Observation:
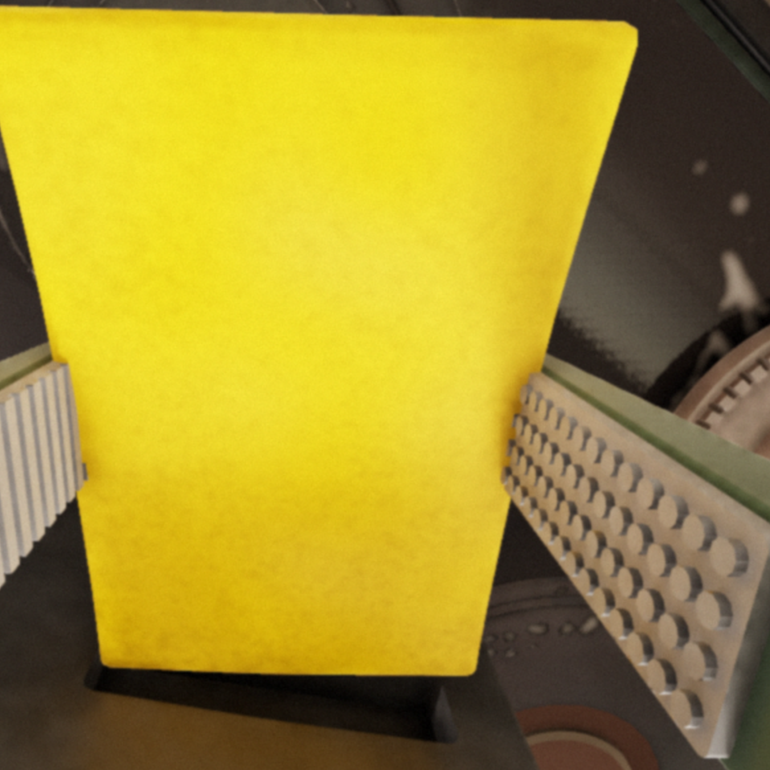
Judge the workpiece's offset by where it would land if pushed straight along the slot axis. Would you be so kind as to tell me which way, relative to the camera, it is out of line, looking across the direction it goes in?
Away from the camera
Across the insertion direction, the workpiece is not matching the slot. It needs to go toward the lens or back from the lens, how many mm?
Toward the lens, 2.9 mm.
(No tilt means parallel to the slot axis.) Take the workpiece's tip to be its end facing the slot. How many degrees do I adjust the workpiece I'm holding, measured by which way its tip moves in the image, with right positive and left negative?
-7.0°
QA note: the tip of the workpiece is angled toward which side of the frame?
Right
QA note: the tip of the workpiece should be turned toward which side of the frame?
Left
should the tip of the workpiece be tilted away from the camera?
no
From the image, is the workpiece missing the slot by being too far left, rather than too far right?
No
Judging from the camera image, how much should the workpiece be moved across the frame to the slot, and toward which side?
1.2 mm toward the left
